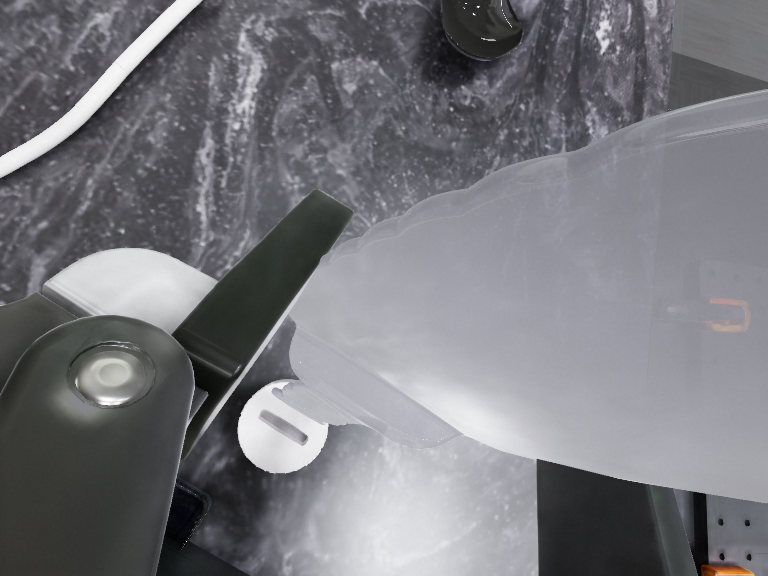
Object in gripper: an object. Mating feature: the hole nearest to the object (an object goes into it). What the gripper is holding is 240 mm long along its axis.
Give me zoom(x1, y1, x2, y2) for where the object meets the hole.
zoom(220, 320, 370, 470)
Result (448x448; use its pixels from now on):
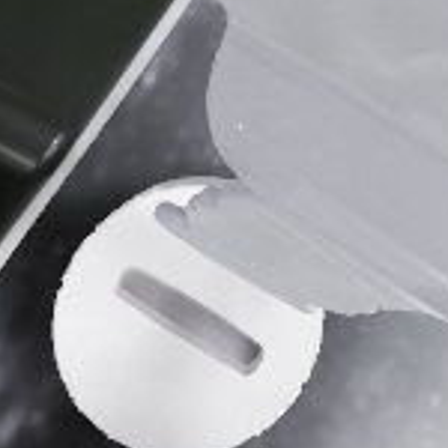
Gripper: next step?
Swing the object's rear end 9° left and 6° toward the bottom of the picture, pivoting on its leading end. Move the object 4.5 mm left and 9.9 mm toward the bottom of the picture. Then slide it straight in.
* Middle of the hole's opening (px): (190, 320)
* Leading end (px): (221, 255)
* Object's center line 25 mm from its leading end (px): (249, 251)
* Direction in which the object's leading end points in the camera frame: [-0.34, 0.26, 0.91]
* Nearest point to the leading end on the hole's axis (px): (190, 321)
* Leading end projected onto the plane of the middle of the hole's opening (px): (221, 254)
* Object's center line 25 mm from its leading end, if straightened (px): (219, 272)
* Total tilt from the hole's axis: 11°
